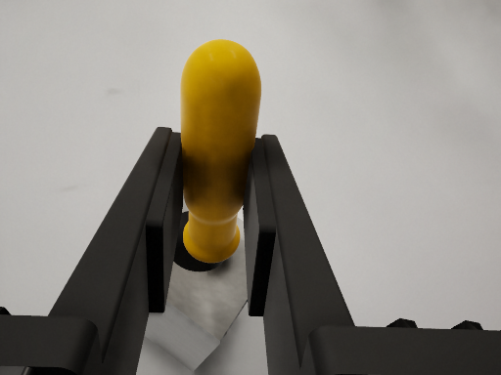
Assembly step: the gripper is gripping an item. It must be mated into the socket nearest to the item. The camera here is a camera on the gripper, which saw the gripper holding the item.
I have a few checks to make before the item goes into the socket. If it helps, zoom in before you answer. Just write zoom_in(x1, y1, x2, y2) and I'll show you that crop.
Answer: zoom_in(170, 60, 390, 280)
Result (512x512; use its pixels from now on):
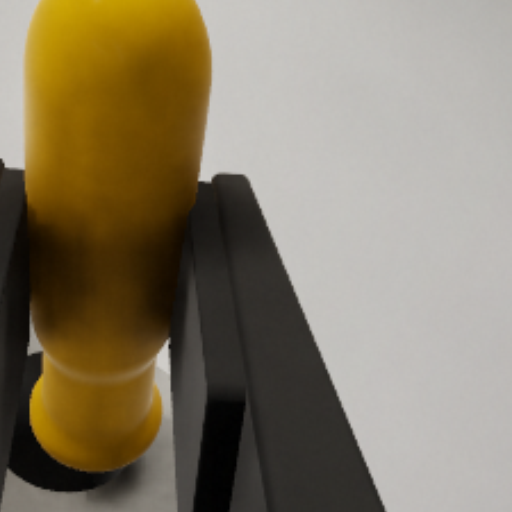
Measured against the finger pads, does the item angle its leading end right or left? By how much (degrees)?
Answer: 0°
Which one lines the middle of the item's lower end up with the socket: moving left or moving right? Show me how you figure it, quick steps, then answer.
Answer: Leading end at (96, 416), socket at (64, 418)
Gap along the axis ≈ 2.4 mm
Pushed straight in, it lands at (92, 423)
Its miss has a component of 28.0 px right
Scale that way ≈ 6.74 px/mm
Offset = 28.0 / 6.74 = 4.2 mm
Answer: Left
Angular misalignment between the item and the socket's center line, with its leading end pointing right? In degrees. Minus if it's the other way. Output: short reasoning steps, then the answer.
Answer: Leading end at (96, 416)
50 mm back along its center line: (111, 185)
If it were straight, that would be at (195, 212)
The difference has a component of 88.5 px left
At about 9.43 px/mm, that's 88.5 / 9.43 = 9.4 mm
Its back end leans asin(9.4 / 50) = 11° that way, so its leading end points right
Answer: 11
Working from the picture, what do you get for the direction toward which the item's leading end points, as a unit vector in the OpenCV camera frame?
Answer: [-0.11, 0.59, 0.80]
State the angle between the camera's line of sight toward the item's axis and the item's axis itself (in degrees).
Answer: 29
